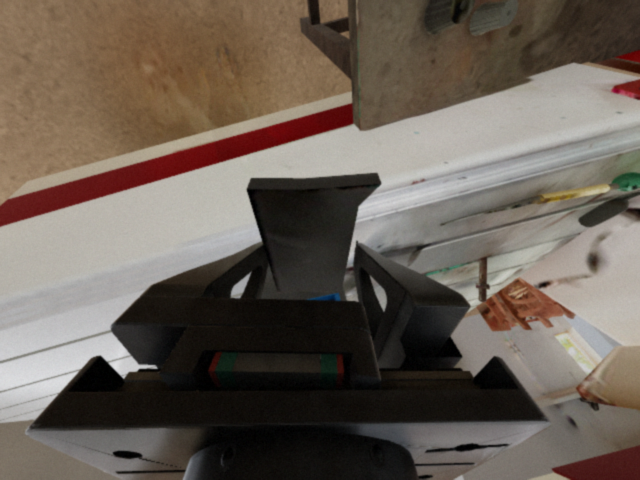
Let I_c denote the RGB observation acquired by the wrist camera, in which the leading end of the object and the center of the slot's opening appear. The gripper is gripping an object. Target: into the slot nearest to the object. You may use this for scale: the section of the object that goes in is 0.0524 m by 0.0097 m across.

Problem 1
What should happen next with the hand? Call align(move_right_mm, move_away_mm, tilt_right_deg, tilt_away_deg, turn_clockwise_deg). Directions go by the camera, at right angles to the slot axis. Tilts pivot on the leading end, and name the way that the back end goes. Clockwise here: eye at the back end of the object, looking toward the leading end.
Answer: align(-1.8, 8.0, -1, -4, -11)
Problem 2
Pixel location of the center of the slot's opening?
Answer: (311,306)
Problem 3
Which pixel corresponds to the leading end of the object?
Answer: (309,287)
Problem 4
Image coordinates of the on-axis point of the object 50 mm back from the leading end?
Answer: (304,248)
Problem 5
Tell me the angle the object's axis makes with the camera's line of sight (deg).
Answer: 30°
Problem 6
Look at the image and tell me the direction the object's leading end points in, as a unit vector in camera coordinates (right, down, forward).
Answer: [0.03, 0.67, 0.74]
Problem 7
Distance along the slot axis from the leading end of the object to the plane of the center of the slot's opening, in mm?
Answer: Can't tell exactly at this size: probably 45 to 69 mm. A closer look would help.
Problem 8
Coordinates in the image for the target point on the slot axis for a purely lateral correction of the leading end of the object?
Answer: (306,279)
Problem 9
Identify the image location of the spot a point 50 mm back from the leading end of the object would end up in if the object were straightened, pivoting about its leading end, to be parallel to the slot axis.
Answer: (304,253)
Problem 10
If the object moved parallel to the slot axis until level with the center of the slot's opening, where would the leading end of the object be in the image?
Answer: (314,313)
